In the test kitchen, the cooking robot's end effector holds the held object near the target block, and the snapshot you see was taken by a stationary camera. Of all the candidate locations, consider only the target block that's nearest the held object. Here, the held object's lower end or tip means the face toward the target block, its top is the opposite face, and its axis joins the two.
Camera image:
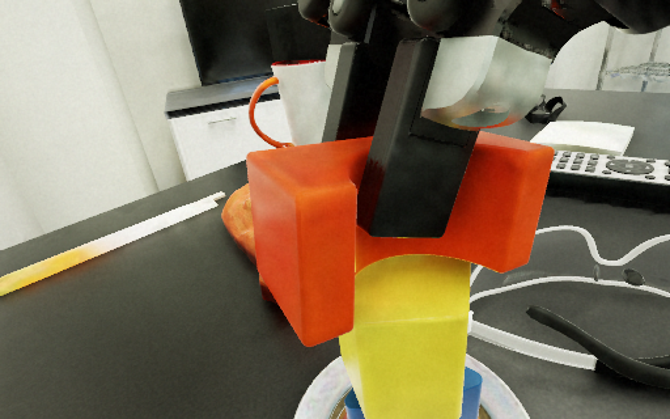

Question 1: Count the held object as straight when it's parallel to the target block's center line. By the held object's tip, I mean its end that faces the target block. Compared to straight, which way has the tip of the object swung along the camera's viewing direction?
Toward the camera
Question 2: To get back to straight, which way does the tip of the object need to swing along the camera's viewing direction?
Away from the camera
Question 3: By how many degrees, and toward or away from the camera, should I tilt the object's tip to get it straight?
5 degrees, away from the camera.
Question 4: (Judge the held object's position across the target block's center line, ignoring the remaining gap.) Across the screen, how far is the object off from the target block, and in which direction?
1.6 mm to the left
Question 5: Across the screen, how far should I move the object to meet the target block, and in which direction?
1.6 mm to the right
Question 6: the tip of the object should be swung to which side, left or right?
right
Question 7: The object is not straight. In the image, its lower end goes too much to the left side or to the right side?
left
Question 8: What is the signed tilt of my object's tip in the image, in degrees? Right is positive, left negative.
-6°
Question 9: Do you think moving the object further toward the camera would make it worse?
Yes
